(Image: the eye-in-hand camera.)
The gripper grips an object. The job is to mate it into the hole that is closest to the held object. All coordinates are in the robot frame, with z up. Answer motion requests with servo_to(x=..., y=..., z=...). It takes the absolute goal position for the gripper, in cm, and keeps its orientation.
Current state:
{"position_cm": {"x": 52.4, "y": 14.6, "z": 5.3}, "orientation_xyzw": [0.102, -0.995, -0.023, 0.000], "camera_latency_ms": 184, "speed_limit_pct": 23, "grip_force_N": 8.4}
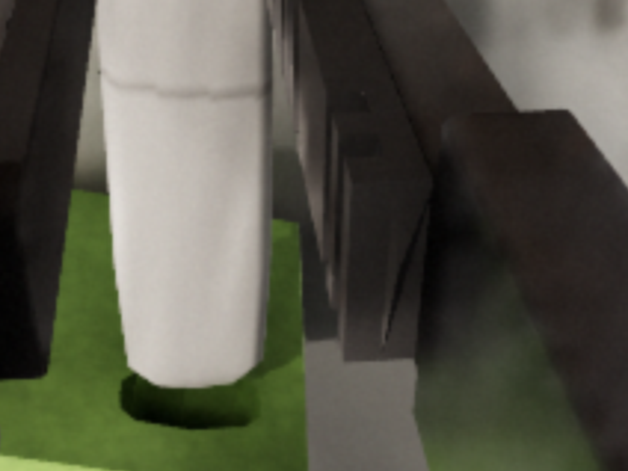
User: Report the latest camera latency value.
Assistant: 184 ms
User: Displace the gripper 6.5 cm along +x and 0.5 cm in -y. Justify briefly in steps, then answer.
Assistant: Now at {"x": 52.4, "y": 14.6, "z": 5.3}
Move by {"x": 6.5, "y": -0.5, "z": 0.0}
x: 52.4 + 6.5 = 58.9
y: 14.6 - 0.5 = 14.1
z: 5.3 + 0.0 = 5.3
=> servo_to(x=58.9, y=14.1, z=5.3)
